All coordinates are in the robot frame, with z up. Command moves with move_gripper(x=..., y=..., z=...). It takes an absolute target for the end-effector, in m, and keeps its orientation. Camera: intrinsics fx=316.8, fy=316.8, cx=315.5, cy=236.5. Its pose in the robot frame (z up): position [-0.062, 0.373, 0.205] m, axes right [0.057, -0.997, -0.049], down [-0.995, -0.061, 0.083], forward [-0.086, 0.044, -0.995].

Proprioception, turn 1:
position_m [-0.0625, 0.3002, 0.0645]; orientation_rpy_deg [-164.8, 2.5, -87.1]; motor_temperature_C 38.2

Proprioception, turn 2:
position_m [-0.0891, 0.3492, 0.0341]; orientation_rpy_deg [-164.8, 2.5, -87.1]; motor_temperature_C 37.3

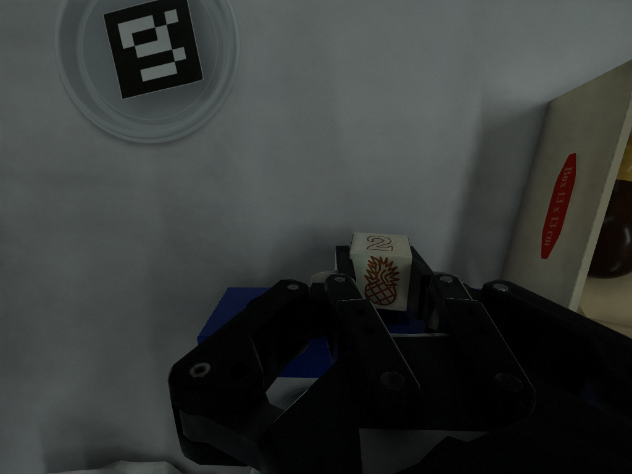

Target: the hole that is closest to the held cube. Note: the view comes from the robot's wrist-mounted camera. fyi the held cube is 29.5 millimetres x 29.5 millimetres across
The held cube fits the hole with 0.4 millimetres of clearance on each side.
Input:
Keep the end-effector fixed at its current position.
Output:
move_gripper(x=-0.0891, y=0.3492, z=0.0341)
